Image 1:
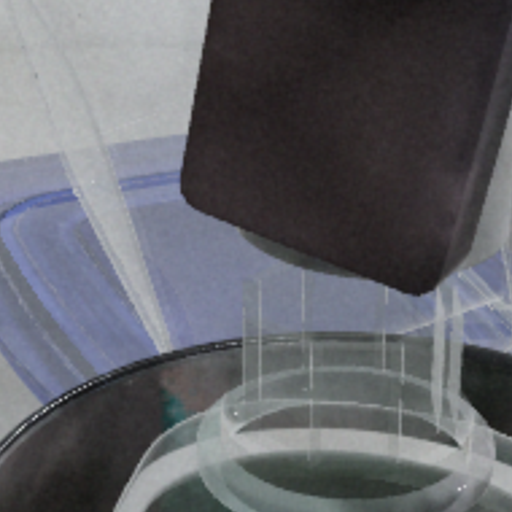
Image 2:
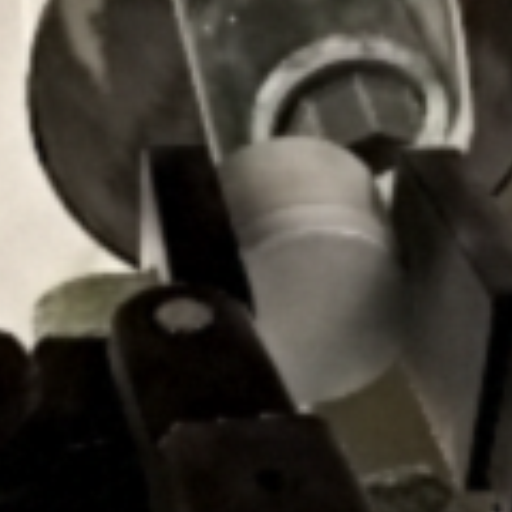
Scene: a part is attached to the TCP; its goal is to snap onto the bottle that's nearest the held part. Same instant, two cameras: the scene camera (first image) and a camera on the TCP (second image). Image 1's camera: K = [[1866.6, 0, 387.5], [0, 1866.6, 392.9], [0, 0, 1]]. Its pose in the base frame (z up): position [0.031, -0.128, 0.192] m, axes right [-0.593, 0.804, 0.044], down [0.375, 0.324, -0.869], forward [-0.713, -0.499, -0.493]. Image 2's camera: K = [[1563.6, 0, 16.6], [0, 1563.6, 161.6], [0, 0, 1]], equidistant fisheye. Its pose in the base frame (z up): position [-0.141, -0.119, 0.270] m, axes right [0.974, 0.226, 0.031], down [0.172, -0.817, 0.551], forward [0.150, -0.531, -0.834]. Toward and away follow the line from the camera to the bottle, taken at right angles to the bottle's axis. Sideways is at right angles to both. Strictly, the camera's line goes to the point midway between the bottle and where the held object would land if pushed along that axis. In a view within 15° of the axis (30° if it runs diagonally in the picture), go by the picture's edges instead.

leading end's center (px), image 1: (370, 221)
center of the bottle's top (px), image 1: (351, 298)
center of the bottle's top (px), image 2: (374, 188)
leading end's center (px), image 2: (283, 221)
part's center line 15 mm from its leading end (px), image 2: (304, 301)
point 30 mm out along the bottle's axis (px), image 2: (437, 359)
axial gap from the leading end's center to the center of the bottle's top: 2 mm
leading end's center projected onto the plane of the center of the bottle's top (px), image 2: (280, 213)
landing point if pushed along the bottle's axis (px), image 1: (369, 239)
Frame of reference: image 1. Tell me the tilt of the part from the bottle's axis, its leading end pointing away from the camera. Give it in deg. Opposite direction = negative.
0
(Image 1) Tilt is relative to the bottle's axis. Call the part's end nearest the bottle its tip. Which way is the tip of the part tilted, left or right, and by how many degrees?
Left, 2 degrees
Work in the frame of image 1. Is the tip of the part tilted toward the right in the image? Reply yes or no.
no
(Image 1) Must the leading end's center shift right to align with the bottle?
no
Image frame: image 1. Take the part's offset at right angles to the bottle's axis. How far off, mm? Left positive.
-1 mm
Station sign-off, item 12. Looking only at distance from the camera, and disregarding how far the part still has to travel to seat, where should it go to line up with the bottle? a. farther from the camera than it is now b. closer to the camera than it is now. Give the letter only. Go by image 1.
b
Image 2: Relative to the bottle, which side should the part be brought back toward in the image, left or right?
Right
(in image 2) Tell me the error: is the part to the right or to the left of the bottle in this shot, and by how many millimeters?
To the left, 11 millimeters
